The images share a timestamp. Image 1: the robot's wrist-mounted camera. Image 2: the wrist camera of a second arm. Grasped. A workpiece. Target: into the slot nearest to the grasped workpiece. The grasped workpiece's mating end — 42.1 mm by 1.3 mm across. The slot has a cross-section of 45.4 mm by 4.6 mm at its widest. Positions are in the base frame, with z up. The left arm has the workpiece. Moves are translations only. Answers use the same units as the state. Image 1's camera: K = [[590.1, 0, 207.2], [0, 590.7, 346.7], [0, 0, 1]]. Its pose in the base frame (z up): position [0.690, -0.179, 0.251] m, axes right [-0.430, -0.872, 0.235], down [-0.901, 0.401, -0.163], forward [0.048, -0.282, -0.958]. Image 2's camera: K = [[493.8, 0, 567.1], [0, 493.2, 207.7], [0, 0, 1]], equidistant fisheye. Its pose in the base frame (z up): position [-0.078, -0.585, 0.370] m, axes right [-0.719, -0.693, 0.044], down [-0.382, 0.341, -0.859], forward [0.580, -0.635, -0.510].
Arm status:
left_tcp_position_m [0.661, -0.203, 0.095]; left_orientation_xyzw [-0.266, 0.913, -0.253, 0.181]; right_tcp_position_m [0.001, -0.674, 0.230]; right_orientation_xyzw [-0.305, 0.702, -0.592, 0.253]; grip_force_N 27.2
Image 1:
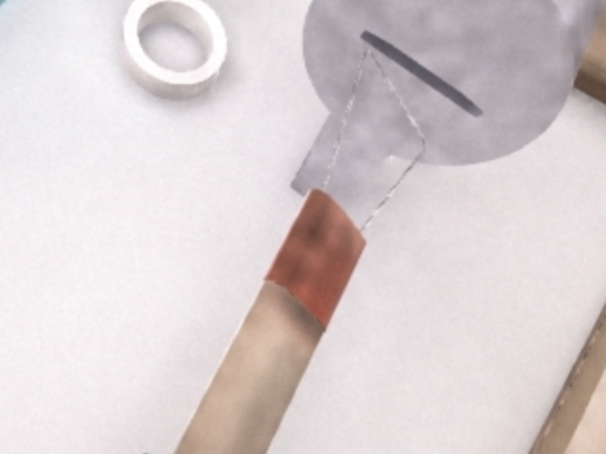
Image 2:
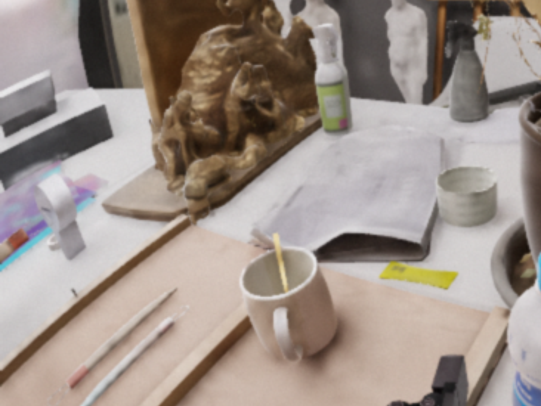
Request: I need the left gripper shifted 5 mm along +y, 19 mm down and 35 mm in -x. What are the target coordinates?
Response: [0.626, -0.198, 0.076]
